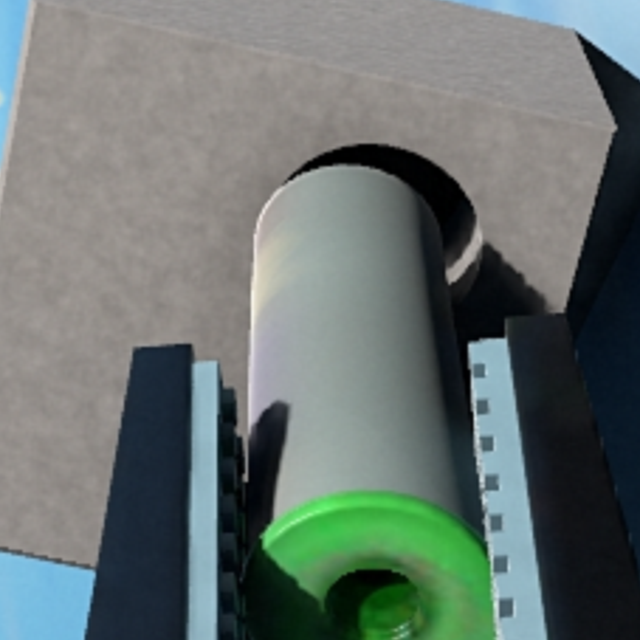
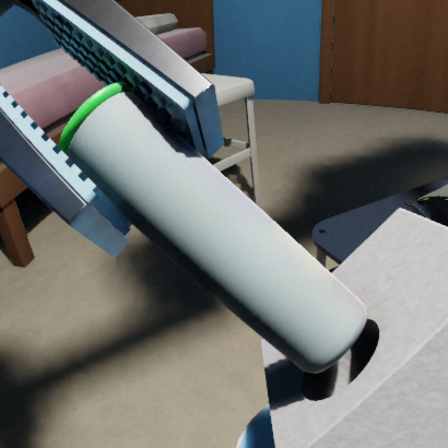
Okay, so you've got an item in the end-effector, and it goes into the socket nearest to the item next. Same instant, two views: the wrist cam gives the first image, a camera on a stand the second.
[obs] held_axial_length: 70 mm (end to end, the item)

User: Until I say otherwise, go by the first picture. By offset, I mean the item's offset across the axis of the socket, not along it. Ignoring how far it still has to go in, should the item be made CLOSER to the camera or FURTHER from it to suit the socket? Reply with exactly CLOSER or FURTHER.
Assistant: FURTHER
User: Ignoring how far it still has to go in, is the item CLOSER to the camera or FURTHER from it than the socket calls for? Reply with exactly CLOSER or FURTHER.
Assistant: CLOSER
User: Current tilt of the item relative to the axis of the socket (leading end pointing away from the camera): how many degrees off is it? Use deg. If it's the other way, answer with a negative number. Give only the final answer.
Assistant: -8.4
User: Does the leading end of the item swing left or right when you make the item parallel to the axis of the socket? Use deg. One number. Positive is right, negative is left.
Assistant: 1.0
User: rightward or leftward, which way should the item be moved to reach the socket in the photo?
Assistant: rightward
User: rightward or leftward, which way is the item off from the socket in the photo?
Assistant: leftward
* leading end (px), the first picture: [348, 238]
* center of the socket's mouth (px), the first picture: [373, 243]
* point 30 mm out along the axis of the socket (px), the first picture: [376, 336]
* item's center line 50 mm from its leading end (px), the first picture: [358, 489]
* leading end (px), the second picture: [338, 341]
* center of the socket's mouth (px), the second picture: [338, 358]
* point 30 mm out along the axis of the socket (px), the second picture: [237, 266]
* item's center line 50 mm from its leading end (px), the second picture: [158, 179]
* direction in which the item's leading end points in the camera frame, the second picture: [0.72, 0.67, 0.18]
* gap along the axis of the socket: 3.7 mm
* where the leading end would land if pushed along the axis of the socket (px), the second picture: [349, 351]
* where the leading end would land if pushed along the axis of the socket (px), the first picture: [348, 229]
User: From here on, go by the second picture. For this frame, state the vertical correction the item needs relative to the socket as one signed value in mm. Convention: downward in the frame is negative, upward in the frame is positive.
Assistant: -2.7 mm
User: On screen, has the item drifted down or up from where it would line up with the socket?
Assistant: Up
